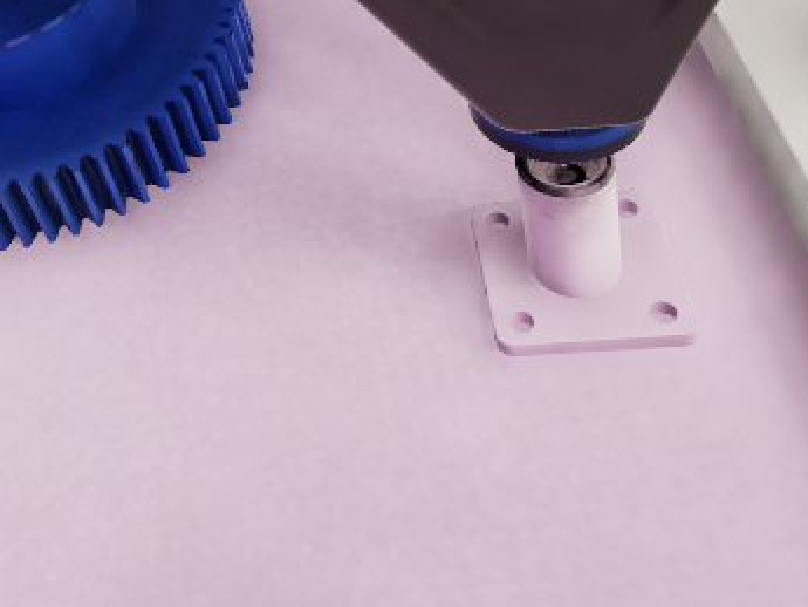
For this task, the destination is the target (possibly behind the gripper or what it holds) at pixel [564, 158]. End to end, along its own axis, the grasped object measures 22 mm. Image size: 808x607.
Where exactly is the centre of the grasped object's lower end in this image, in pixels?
(555, 106)
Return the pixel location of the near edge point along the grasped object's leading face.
(561, 168)
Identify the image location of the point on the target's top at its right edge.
(616, 157)
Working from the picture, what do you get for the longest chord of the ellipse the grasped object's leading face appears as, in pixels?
180
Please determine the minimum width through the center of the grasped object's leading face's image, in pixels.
116
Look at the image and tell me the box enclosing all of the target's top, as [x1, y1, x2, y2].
[514, 125, 615, 194]
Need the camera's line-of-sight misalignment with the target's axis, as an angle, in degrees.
43
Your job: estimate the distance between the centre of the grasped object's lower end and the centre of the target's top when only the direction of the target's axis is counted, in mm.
7.0
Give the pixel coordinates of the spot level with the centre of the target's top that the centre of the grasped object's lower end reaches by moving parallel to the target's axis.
(561, 161)
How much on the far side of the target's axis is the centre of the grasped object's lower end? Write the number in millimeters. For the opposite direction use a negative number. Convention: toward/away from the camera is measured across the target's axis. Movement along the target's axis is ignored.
-0.4
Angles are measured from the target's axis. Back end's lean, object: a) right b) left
a
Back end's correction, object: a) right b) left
b
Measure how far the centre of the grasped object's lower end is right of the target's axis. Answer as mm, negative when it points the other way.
-0.3
